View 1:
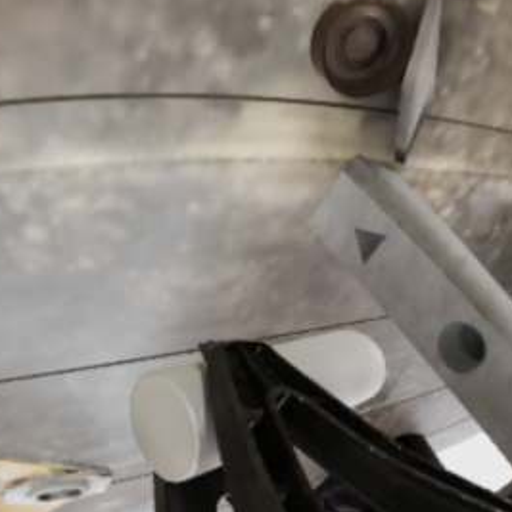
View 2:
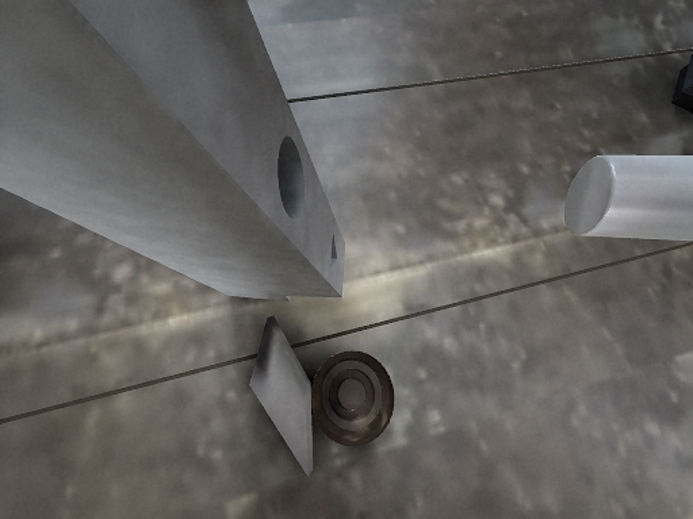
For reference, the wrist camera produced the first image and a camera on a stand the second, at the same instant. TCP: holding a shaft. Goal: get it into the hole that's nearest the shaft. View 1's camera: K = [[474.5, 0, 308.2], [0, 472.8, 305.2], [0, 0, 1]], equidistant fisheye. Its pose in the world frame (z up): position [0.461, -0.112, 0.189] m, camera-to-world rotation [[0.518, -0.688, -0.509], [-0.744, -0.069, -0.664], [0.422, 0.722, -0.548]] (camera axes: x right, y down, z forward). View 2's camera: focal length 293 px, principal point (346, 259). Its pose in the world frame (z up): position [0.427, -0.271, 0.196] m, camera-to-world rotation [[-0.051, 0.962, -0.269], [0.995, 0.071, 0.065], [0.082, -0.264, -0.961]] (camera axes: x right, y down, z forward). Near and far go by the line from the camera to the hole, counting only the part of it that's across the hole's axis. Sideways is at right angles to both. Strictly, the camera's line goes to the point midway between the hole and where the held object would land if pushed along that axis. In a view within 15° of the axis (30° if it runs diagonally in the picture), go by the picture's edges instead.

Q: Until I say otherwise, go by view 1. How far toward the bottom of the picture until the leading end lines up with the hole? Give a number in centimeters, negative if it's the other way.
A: +0.72
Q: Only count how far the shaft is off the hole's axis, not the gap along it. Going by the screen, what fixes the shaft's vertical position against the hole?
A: Bring it lower
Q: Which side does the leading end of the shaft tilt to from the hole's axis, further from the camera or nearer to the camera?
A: Further
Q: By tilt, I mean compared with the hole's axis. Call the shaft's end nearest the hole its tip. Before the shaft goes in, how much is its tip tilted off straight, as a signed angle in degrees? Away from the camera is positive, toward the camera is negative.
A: +6°
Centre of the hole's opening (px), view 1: (460, 347)
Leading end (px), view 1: (353, 364)
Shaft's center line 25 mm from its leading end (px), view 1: (302, 381)
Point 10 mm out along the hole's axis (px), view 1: (451, 351)
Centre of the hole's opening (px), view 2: (293, 180)
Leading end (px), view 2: (584, 197)
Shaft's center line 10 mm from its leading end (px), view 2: (632, 199)
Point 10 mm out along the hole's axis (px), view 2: (330, 179)
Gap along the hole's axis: 7.34 cm
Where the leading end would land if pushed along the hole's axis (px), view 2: (299, 201)
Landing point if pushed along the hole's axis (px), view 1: (454, 330)
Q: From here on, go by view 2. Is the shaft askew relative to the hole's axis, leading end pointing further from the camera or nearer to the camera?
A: Further
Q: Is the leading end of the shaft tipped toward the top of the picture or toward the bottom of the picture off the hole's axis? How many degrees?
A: 4° up
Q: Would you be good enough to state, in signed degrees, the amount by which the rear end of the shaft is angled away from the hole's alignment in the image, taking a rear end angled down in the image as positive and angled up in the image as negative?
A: +4°
